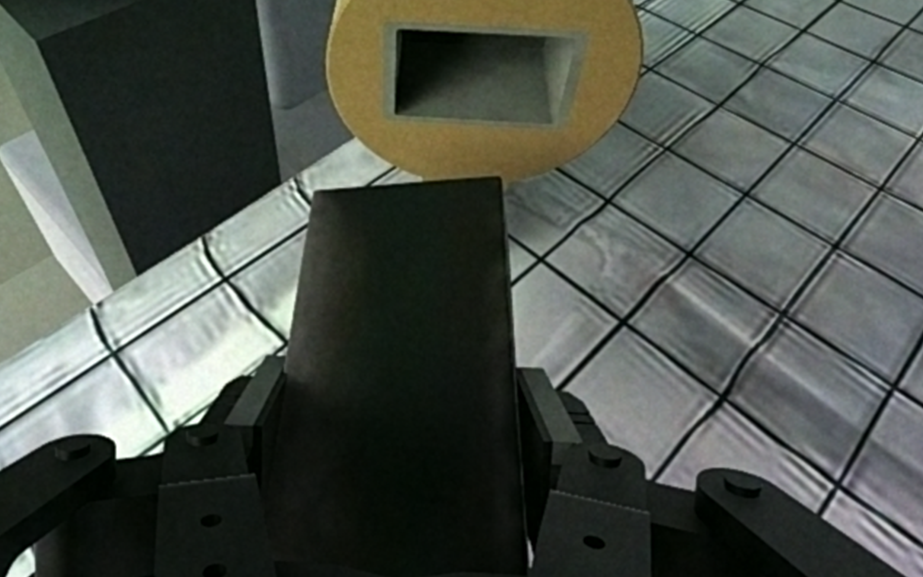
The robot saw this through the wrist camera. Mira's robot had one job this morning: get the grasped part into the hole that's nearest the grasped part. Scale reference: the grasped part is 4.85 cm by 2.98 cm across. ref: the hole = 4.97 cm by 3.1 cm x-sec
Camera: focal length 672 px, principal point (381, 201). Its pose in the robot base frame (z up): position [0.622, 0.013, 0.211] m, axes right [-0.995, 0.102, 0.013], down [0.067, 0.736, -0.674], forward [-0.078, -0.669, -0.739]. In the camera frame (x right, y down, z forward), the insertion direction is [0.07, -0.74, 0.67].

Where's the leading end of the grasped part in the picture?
(414, 218)
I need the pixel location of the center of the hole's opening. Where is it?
(480, 79)
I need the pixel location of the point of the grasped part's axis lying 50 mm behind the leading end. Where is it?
(407, 394)
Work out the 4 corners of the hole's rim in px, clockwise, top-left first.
(396, 28), (578, 37), (555, 124), (393, 115)
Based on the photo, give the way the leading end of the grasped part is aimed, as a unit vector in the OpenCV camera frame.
[0.06, -0.74, 0.67]
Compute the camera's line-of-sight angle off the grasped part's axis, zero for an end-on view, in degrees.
50 degrees
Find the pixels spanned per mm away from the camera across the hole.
2.8
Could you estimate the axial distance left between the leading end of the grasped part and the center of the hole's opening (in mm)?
42.2 mm
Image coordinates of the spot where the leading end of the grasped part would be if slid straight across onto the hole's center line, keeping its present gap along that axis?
(484, 183)
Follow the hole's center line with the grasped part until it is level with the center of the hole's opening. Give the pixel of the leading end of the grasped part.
(419, 115)
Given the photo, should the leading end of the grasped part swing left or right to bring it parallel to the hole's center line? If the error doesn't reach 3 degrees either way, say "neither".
neither
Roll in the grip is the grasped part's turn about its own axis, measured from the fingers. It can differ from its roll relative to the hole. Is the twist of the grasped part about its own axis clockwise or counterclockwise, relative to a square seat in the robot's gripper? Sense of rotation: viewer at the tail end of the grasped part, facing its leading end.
counterclockwise
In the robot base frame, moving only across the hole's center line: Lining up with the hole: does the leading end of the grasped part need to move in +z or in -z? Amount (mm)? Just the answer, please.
+z, 15.1 mm
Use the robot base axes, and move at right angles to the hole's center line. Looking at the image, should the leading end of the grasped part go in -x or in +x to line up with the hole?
-x
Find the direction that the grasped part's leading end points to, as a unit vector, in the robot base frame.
[-0.16, -0.99, 0.01]
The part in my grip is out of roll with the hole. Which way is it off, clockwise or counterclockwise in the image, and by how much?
Counterclockwise, by 11°.
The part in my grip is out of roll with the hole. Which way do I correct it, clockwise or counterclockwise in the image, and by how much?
Clockwise, by 11°.
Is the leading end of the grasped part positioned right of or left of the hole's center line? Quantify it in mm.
left, 17.8 mm
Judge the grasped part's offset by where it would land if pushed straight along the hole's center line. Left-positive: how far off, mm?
17.8 mm
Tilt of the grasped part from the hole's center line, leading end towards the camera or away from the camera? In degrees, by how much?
towards, 1 degree
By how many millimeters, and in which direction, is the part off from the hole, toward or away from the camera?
13.7 mm away from the camera
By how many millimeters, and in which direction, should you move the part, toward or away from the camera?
13.7 mm toward the camera
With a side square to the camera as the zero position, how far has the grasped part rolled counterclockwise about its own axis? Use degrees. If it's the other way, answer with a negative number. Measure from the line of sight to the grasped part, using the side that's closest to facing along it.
10
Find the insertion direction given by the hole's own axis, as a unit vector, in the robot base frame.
[-0.18, -0.98, 0.00]
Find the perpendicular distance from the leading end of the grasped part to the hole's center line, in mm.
22.5 mm
